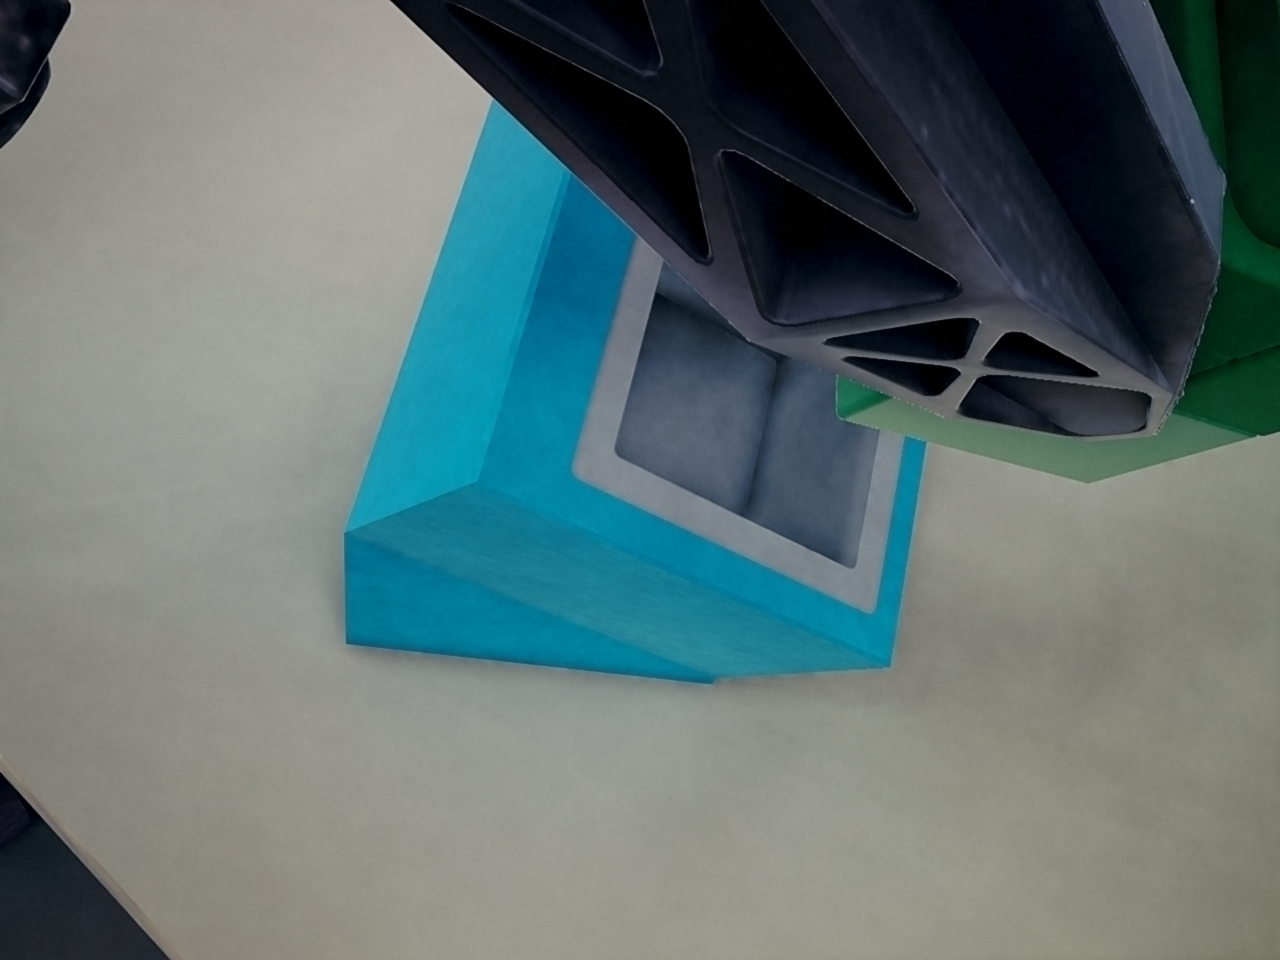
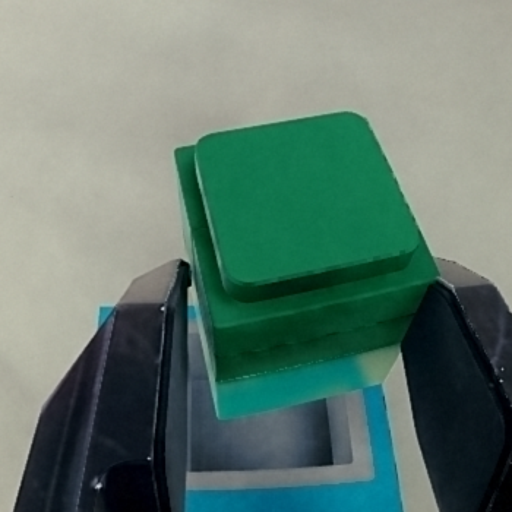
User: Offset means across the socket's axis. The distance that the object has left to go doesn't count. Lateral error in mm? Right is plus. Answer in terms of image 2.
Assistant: 2.1 mm
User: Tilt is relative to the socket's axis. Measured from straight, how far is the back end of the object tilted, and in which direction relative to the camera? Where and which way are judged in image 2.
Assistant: 6.8°, toward the camera
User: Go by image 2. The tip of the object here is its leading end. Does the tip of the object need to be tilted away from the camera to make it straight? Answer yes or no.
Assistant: no
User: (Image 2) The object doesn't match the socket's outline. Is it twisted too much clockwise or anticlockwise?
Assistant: anticlockwise
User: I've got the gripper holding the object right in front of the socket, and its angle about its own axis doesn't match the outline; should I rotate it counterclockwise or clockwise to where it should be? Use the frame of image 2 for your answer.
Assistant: Rotate it 10.0° clockwise.
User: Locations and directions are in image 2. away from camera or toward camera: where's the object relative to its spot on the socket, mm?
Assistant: toward camera, 1.6 mm
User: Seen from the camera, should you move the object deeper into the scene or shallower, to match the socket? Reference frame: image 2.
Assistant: Deeper
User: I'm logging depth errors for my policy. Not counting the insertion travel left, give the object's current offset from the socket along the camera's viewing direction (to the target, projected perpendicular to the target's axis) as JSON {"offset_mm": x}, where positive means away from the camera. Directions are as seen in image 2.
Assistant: {"offset_mm": -1.6}
